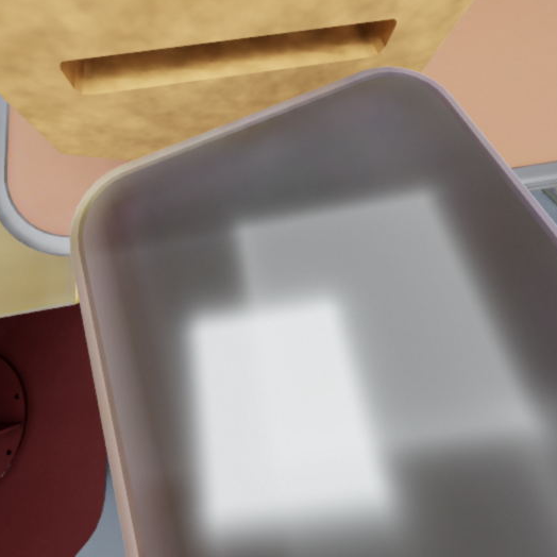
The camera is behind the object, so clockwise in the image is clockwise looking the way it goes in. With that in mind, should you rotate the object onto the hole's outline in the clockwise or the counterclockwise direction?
Rotate it in the clockwise direction.

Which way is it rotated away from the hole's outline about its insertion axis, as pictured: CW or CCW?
CCW

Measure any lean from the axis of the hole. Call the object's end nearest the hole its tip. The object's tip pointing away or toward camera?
toward

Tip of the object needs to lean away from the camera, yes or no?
Yes

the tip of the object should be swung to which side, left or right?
right

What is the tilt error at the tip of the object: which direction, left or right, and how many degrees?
Left, 12°
